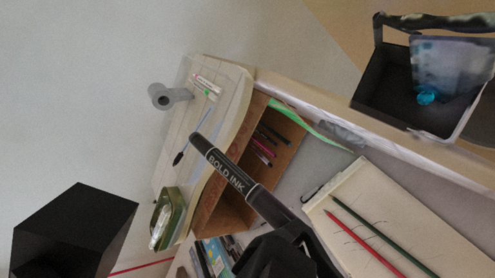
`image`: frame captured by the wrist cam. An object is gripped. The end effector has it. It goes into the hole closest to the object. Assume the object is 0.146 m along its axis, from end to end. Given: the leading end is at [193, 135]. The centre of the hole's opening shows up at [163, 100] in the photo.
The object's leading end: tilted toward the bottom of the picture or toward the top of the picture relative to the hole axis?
Up

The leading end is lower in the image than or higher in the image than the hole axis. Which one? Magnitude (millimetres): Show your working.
Leading end at [193, 135], hole at [163, 100]
Gap along the axis ≈ 149.6 mm
Pushed straight in, it lands at [164, 95]
Its miss has a component of 4.7 px toward the top of the picture
Scale that way ≈ 0.58 px/mm
Offset = 4.7 / 0.58 = 8.1 mm
Answer: 8.1 mm higher

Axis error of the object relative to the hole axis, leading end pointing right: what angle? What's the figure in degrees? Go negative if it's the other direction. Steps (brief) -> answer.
Leading end at [193, 135]
50 mm back along its center line: [222, 163]
If it were straight, that would be at [210, 160]
The difference has a component of 13.1 px right
At about 1.03 px/mm, that's 13.1 / 1.03 = 12.7 mm
Its rear end leans asin(12.7 / 50) = 15° that way, so its leading end points left
Answer: -15

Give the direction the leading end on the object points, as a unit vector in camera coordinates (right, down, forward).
[-0.72, -0.56, 0.42]

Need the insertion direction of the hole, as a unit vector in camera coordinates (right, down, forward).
[-0.53, -0.46, 0.71]
